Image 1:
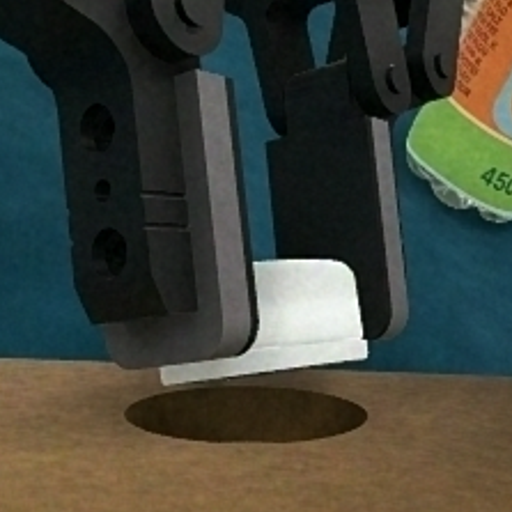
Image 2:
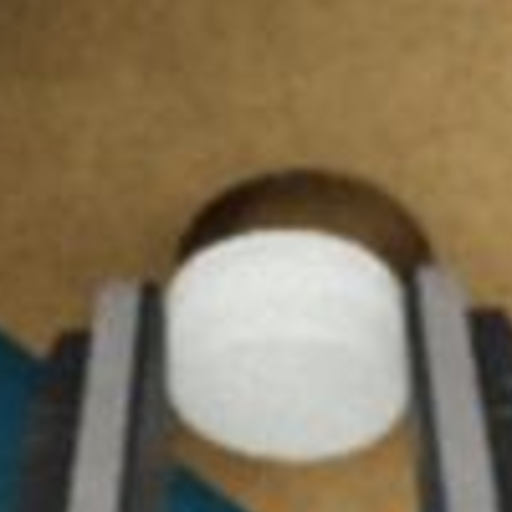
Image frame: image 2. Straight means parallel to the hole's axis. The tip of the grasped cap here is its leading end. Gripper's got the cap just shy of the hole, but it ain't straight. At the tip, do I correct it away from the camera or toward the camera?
Away
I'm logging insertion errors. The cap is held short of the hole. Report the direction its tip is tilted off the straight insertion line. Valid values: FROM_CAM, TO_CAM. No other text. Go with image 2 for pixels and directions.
TO_CAM
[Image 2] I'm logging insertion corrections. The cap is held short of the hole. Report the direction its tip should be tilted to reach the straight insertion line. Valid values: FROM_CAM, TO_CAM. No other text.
FROM_CAM
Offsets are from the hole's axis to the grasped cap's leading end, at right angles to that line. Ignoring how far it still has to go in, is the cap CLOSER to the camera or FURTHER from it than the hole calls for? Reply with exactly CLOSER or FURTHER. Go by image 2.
CLOSER
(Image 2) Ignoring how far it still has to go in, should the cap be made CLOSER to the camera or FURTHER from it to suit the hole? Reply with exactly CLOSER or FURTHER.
FURTHER
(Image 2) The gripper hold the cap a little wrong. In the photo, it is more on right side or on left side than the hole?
Left side
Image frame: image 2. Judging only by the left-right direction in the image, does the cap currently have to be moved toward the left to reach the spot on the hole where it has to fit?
No
